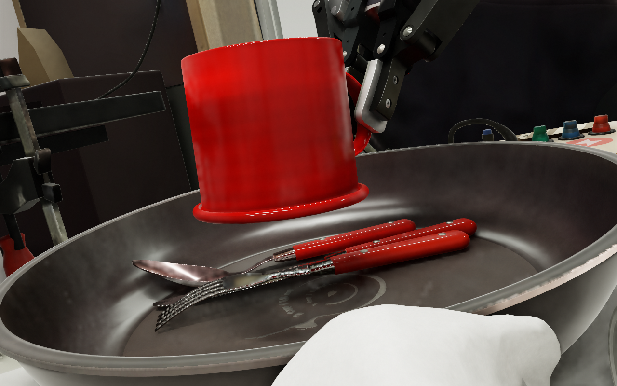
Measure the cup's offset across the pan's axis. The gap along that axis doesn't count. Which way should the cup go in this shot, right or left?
It should go right.
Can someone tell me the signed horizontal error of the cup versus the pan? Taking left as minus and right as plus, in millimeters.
-12.8 mm
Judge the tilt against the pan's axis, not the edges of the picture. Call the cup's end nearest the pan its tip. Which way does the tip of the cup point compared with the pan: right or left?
Left
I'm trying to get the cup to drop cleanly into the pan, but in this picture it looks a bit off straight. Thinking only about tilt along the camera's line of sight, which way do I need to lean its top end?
Toward the camera
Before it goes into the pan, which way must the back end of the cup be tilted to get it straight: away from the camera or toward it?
The back end must be tilted 2.9° toward the camera.
